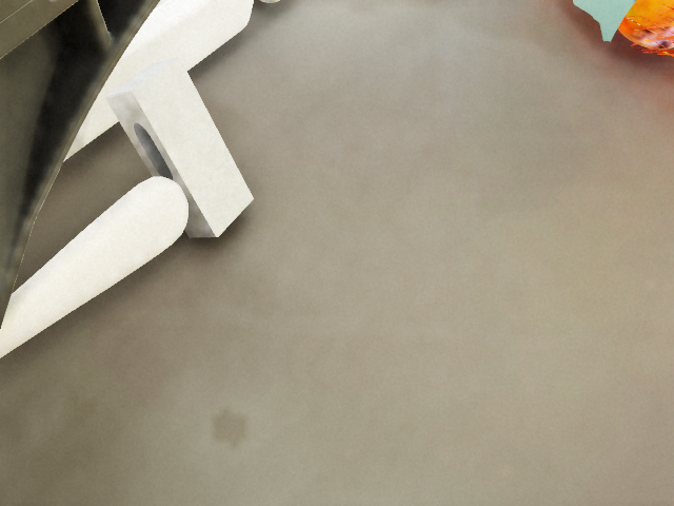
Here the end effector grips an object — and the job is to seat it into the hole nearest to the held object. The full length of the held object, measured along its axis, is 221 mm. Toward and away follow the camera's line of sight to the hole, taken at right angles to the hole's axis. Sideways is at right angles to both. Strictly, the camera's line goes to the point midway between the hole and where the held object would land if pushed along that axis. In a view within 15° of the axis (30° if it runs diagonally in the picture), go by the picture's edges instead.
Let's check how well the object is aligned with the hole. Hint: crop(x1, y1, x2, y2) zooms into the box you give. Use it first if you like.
crop(20, 20, 320, 320)
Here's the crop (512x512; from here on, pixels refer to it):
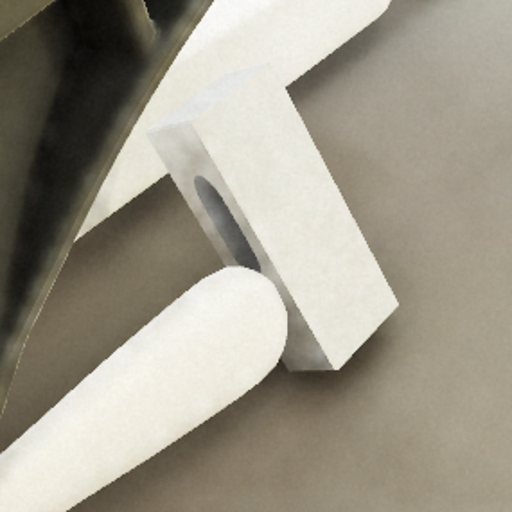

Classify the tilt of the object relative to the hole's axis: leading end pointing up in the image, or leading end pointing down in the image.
down

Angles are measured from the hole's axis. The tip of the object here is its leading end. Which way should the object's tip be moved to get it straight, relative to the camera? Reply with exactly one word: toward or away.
toward

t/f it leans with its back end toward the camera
true

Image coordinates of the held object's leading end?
(277, 296)

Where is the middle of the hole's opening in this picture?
(228, 228)

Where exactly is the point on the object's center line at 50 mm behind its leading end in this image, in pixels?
(69, 456)

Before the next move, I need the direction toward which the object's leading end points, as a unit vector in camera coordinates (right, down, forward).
[0.49, -0.55, 0.67]

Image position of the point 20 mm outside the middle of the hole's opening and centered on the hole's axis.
(153, 292)

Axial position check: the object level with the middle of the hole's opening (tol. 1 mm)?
yes

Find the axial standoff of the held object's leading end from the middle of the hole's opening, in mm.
1 mm

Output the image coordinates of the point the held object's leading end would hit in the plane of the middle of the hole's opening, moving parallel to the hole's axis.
(280, 294)
